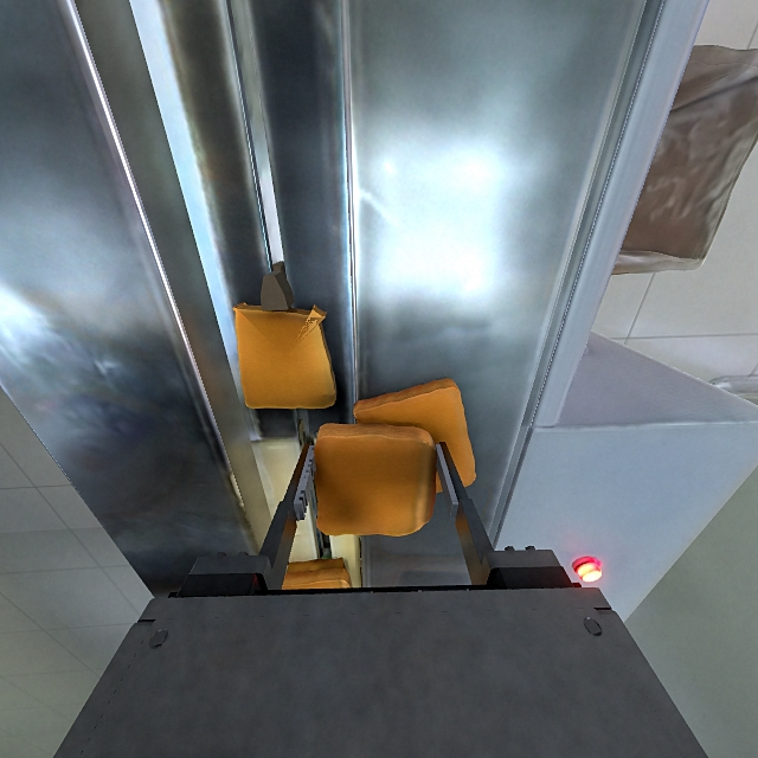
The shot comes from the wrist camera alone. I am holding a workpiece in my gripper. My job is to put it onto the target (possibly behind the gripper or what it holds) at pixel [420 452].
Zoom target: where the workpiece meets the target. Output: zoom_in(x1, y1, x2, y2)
zoom_in(200, 300, 590, 690)
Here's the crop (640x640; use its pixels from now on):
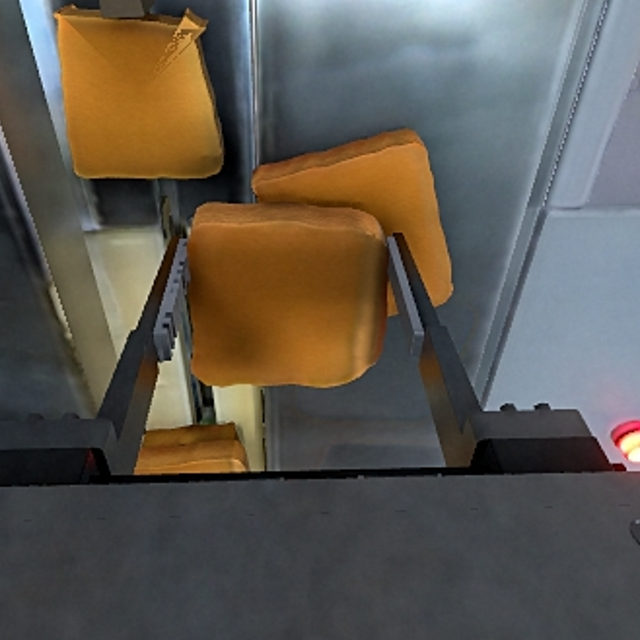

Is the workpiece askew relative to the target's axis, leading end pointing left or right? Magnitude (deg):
right, 2 degrees

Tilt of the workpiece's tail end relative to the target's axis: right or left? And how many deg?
left, 2 degrees

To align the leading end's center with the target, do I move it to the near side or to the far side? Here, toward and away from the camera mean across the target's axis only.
near side

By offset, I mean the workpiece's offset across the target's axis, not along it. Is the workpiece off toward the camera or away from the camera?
away from the camera

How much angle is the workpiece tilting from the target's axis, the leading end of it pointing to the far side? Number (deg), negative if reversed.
0

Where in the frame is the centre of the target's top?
(362, 249)

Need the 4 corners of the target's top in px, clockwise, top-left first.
(248, 185), (430, 137), (457, 302), (308, 337)

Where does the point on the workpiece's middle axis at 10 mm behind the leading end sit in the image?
(288, 308)

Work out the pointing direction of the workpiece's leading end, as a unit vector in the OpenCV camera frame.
[-0.02, -0.48, 0.88]

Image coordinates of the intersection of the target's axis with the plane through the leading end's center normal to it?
(364, 258)

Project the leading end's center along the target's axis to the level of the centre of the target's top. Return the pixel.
(287, 280)
